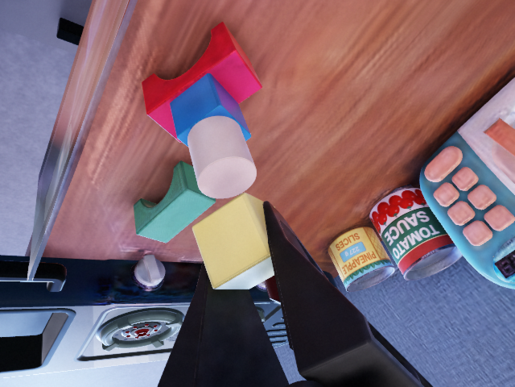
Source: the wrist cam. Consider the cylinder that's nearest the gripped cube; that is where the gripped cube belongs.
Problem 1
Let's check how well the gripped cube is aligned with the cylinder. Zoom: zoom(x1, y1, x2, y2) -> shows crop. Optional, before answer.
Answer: zoom(160, 140, 350, 330)
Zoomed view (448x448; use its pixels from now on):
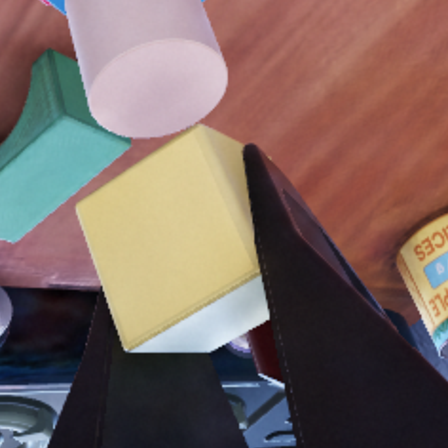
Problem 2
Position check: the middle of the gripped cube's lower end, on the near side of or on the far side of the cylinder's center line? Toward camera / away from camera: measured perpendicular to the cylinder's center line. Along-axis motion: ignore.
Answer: far side
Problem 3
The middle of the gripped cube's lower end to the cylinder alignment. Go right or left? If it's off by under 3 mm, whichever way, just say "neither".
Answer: neither
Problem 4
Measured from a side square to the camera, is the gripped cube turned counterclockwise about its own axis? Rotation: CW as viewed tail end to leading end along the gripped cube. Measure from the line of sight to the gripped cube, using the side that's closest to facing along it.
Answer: yes
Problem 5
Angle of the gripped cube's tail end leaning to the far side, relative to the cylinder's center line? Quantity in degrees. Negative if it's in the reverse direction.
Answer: +11
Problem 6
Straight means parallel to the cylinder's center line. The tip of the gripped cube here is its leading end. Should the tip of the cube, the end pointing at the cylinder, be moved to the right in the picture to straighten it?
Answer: Yes
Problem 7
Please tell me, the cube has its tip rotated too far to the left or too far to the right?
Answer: Too far to the left.
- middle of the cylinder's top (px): [159, 92]
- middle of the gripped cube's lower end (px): [177, 178]
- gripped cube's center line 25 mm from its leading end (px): [228, 299]
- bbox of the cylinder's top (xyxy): [89, 40, 227, 139]
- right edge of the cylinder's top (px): [228, 71]
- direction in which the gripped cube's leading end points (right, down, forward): [-0.39, -0.82, 0.42]
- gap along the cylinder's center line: 19.7 mm
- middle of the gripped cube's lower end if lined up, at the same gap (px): [184, 169]
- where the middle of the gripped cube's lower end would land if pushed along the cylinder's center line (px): [153, 100]
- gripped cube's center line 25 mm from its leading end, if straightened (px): [212, 294]
